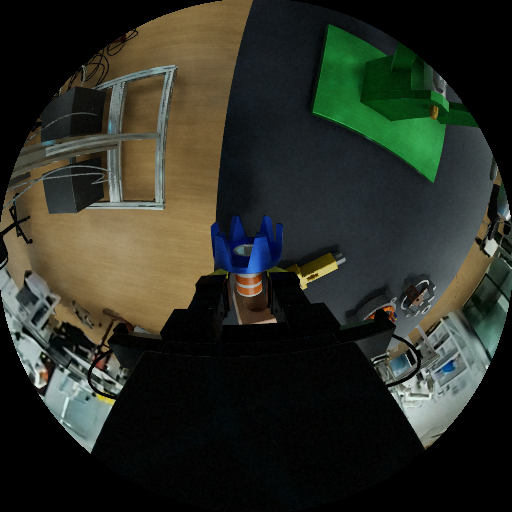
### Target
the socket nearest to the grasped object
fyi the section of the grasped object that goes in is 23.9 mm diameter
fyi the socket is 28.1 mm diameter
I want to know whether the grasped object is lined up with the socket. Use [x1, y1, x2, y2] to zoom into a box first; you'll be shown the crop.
[160, 200, 300, 340]
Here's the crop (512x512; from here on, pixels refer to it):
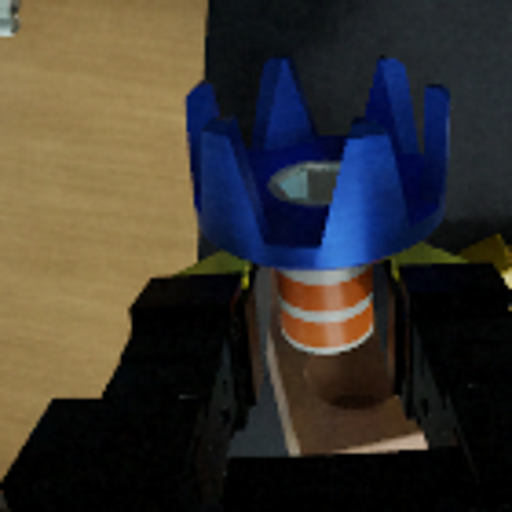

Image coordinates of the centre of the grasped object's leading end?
(327, 324)

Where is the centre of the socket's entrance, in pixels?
(354, 371)

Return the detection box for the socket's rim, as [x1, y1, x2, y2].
[305, 336, 403, 409]

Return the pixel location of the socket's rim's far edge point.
(352, 336)

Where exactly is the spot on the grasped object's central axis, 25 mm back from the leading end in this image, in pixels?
(322, 242)

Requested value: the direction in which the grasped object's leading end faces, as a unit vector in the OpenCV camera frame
[0.02, 0.89, 0.46]

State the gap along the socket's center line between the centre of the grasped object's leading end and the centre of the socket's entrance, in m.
0.0210

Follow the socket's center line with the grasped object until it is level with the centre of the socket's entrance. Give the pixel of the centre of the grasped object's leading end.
(330, 377)

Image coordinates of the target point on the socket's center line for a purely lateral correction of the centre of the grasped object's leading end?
(353, 318)

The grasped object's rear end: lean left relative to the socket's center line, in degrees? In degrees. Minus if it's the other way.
0.4

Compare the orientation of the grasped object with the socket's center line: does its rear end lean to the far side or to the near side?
far side

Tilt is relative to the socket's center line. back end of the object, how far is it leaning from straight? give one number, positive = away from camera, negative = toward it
+6.2°
